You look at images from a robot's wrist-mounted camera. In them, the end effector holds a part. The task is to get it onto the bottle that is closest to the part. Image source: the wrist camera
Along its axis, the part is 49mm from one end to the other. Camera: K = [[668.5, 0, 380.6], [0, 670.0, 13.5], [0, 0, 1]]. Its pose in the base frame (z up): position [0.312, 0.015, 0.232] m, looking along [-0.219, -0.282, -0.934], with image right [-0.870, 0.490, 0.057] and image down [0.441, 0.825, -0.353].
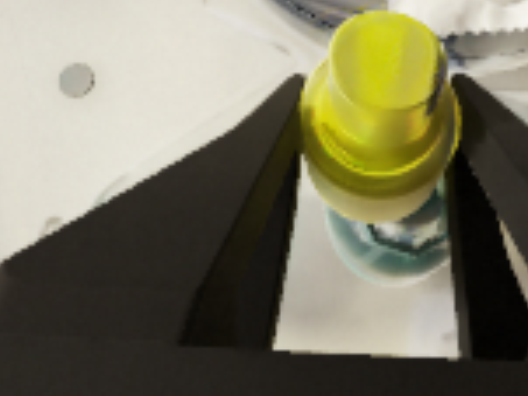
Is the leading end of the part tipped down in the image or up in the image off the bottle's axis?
down
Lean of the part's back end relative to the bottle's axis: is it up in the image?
yes
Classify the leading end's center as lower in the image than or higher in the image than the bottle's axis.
higher
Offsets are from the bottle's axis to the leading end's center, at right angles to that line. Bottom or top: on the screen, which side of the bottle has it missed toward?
top
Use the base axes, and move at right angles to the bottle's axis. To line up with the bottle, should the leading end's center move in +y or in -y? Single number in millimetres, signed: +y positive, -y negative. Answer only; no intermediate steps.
11
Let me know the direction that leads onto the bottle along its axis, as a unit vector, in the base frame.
[0.00, 0.00, -1.00]
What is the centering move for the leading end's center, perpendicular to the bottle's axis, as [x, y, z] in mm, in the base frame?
[-3.3, 11.2, 0.0]
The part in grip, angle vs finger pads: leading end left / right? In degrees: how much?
right, 0.9°
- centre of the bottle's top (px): (410, 196)
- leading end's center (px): (373, 151)
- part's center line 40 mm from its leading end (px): (384, 82)
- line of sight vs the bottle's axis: 7.9°
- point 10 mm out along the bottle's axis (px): (415, 191)
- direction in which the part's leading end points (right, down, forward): [-0.05, 0.44, 0.90]
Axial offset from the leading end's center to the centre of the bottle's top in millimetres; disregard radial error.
Hard to tell from nearly end-on: probably 0 to 13 mm. A look from the side would help.
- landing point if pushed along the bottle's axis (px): (371, 157)
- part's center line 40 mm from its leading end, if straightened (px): (385, 107)
